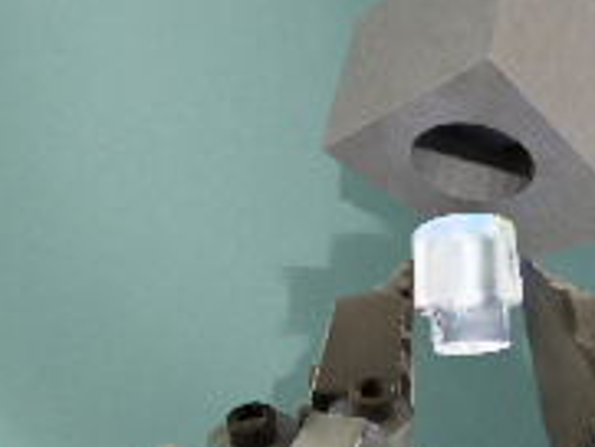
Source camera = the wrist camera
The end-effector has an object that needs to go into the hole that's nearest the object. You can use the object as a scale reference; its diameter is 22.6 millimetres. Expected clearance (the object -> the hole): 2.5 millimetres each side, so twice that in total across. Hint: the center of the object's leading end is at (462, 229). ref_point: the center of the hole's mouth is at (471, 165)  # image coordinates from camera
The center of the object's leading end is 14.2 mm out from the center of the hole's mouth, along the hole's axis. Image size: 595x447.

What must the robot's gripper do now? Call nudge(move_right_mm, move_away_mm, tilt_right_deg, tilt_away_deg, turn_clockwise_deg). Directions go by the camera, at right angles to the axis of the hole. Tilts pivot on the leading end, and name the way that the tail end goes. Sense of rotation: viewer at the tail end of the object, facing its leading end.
nudge(-0.7, -3.1, -15, -6, 0)
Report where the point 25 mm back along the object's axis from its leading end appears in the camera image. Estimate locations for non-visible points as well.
(471, 342)
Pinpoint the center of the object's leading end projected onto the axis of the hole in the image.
(460, 222)
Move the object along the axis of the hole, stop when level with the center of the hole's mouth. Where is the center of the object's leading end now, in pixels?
(473, 174)
